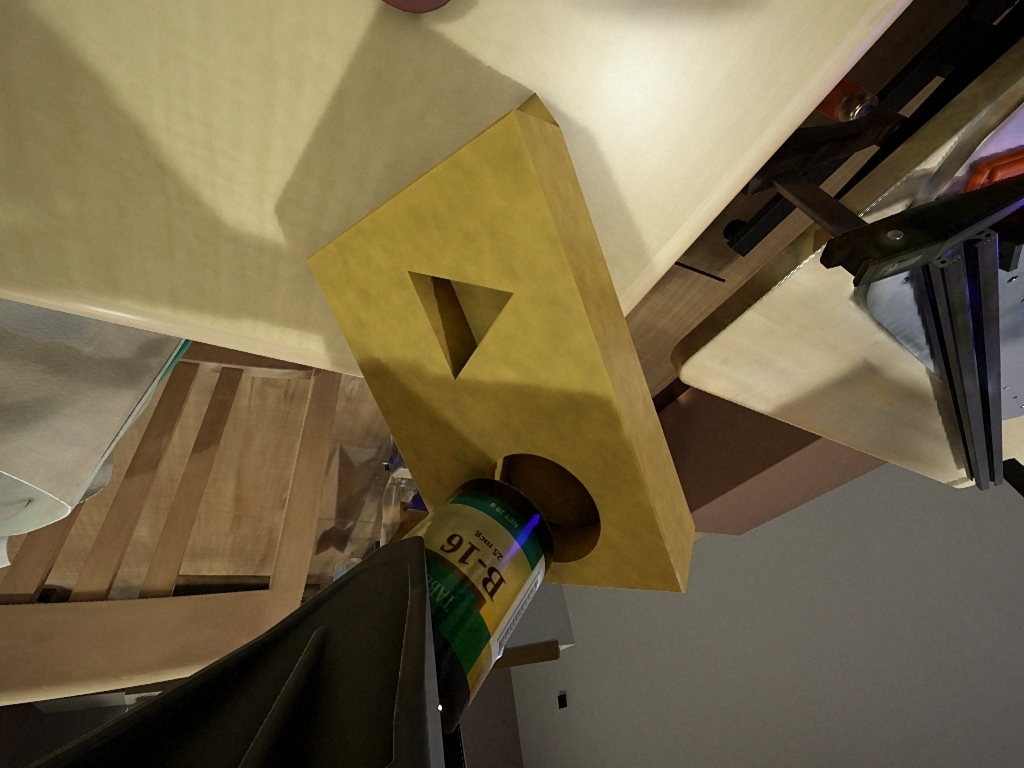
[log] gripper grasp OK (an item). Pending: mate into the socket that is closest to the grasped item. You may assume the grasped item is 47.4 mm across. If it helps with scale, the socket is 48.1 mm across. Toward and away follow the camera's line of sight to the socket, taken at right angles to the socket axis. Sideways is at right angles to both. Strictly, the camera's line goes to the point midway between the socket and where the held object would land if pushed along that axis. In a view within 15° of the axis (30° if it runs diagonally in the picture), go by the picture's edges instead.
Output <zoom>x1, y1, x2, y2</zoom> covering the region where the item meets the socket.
<zoom>330, 390, 640, 700</zoom>
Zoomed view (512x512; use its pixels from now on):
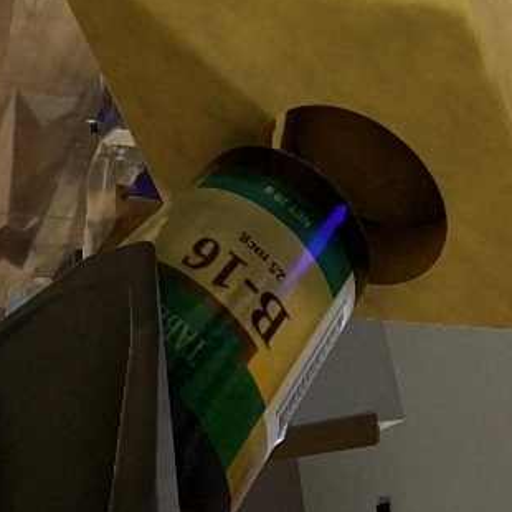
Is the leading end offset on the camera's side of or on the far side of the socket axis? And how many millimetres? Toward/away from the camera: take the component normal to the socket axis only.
Far side, 18.7 mm
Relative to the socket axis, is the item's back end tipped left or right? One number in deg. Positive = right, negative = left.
-2
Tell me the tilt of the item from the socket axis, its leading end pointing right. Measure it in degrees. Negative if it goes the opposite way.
2
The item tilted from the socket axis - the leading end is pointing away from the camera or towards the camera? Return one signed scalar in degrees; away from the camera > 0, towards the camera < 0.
1
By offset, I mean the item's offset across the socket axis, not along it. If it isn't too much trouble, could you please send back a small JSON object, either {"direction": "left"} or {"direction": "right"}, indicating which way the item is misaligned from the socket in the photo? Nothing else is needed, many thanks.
{"direction": "left"}
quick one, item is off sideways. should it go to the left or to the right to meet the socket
to the right
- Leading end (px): x=285, y=225
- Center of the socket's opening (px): x=343, y=198
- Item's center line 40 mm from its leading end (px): x=183, y=350
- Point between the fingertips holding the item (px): x=144, y=362
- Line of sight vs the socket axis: 46 degrees
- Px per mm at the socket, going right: 4.5
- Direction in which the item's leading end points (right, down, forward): [0.48, -0.33, 0.81]
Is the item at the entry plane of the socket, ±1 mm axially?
Yes
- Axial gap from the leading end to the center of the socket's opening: 0.9 mm
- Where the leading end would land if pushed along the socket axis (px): x=287, y=223
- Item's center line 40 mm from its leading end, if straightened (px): x=187, y=357
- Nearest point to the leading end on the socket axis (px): x=341, y=200
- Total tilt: 2 degrees
